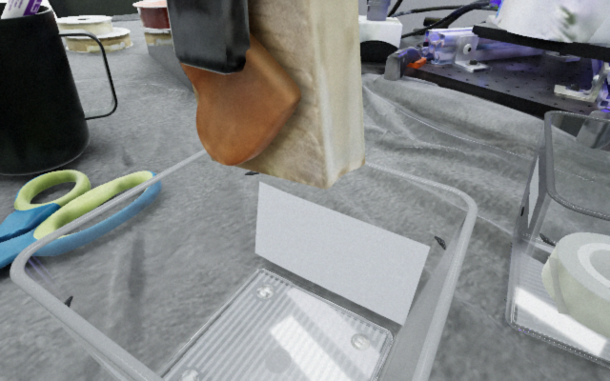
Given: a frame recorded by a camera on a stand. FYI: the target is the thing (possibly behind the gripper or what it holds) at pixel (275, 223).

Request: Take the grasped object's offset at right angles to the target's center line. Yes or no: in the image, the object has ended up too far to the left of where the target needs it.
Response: No
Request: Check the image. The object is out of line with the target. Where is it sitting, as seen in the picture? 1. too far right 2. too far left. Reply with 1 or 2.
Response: 1
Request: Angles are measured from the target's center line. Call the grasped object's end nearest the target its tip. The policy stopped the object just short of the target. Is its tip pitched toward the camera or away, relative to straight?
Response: Its tip is pitched toward the camera.
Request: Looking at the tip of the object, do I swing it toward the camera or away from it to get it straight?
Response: Away
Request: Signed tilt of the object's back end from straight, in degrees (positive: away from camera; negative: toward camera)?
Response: +9°
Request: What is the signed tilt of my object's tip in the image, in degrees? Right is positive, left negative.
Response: 8°
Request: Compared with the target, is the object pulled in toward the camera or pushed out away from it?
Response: Pushed out
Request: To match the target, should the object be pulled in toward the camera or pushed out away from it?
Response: Pulled in
